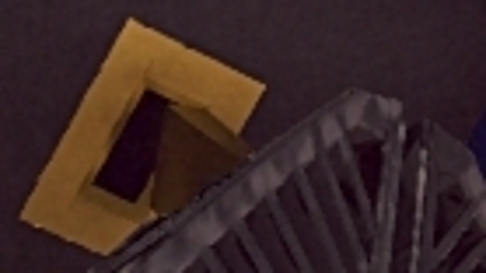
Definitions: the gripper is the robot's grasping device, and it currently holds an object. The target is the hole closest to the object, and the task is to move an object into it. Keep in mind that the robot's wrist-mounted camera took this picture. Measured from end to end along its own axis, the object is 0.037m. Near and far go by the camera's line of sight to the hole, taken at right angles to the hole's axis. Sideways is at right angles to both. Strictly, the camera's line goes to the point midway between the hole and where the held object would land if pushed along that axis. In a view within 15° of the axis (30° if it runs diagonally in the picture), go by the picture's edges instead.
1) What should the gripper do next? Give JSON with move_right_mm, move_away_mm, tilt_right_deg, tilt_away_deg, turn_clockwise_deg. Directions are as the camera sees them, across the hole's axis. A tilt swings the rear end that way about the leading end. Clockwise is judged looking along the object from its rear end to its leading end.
{"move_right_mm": -3.2, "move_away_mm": 0.0, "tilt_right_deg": -7, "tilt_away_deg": 5, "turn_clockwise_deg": 18}

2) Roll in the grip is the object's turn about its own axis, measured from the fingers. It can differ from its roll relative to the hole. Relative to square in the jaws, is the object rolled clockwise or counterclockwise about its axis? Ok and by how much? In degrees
Counterclockwise, 18.5 degrees

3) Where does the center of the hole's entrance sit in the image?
x=142, y=151

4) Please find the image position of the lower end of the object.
x=176, y=157

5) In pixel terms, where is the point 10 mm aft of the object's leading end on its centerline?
x=202, y=181

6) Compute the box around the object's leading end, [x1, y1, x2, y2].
[148, 103, 204, 210]

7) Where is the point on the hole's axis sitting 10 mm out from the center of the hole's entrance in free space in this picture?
x=158, y=188

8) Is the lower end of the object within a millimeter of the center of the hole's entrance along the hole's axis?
No

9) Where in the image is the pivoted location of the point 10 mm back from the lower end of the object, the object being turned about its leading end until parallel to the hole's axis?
x=194, y=195

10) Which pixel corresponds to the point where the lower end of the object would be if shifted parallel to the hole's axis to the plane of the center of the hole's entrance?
x=168, y=140
